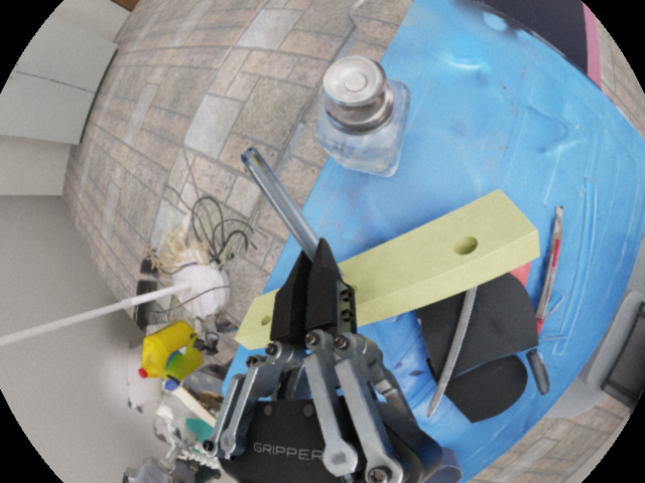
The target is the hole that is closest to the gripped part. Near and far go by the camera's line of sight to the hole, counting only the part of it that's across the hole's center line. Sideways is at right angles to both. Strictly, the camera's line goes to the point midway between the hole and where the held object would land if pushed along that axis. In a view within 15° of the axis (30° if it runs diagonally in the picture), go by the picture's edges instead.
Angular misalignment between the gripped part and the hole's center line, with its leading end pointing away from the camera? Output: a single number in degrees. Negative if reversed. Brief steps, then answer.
If it were straight, the gripped part would be seen about 59° from end-on
It's seen about 66° from end-on
Its tail end leans 66 - 59 = 7° away from the camera, so its leading end points toward the camera
=> -7

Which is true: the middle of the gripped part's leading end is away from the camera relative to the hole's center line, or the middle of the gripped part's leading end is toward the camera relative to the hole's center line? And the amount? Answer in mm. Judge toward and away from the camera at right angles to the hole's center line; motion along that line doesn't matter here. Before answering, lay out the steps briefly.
Leading end at (335, 279), hole at (347, 293)
Gap along the axis ≈ 10.5 mm
Pushed straight in, it lands at (345, 290)
Its miss has a component of 3.8 px away from the camera
Scale that way ≈ 0.92 px/mm
Offset = 3.8 / 0.92 = 4.1 mm
=> Away, 4.1 mm

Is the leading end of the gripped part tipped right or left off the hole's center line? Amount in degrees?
Left, 5°

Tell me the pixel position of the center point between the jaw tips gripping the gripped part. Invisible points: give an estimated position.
(315, 241)

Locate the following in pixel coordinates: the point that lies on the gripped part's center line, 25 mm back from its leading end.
(312, 246)

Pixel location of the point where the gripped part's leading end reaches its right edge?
(343, 273)

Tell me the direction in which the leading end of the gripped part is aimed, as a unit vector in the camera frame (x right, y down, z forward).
[0.54, 0.80, 0.26]

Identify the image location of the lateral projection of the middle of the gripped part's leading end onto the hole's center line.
(338, 282)
